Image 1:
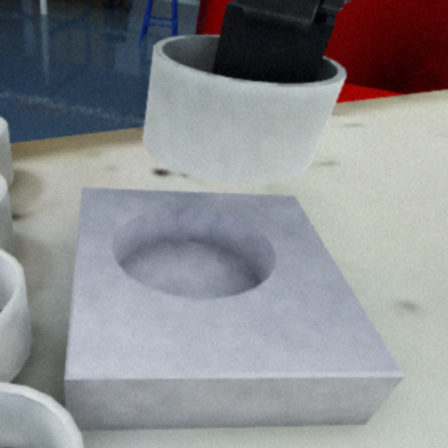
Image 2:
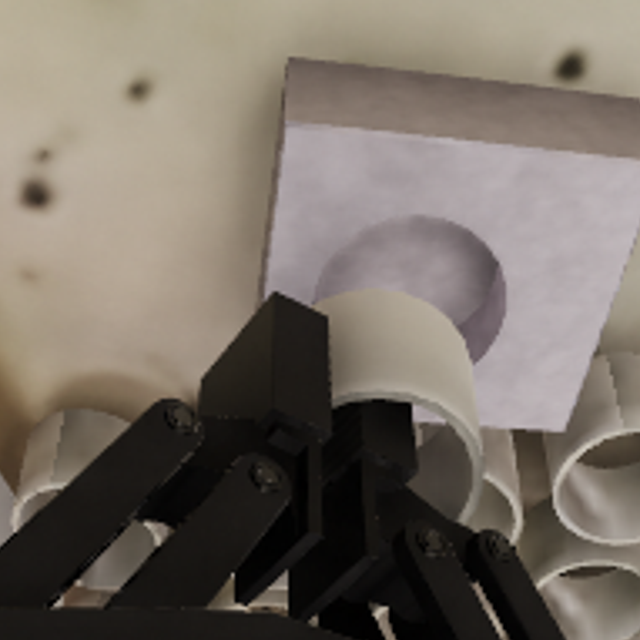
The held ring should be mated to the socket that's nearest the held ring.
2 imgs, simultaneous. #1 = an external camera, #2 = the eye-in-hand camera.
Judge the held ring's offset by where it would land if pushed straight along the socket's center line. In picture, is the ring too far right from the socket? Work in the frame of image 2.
No
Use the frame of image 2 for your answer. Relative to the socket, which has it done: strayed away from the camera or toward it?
toward
